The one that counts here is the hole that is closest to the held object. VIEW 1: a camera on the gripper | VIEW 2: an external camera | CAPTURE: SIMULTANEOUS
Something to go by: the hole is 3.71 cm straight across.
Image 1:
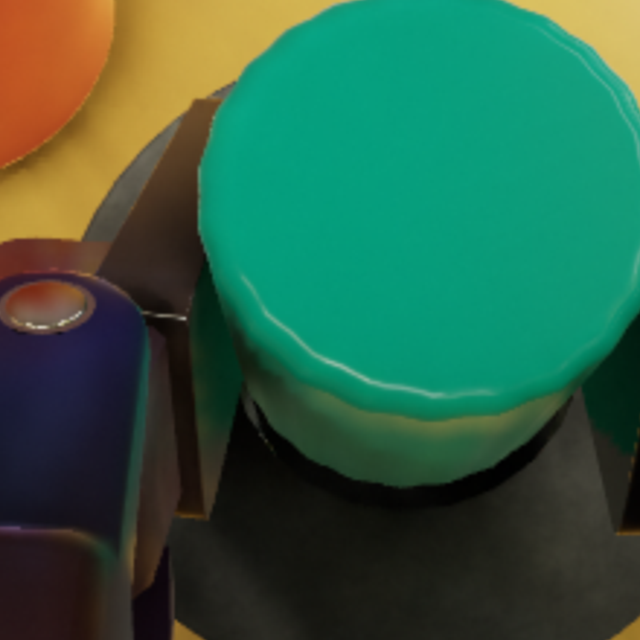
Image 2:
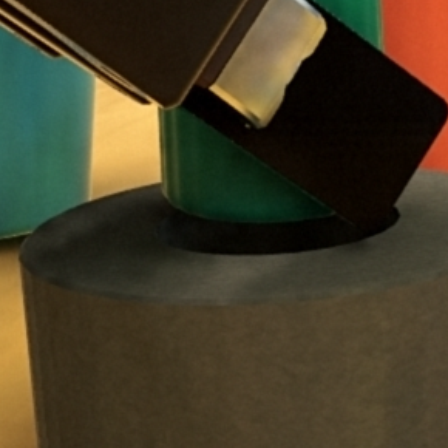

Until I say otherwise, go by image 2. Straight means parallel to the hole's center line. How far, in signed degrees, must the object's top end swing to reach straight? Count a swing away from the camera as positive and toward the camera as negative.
+3°

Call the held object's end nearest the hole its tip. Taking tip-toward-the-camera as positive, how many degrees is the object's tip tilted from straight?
-3 degrees
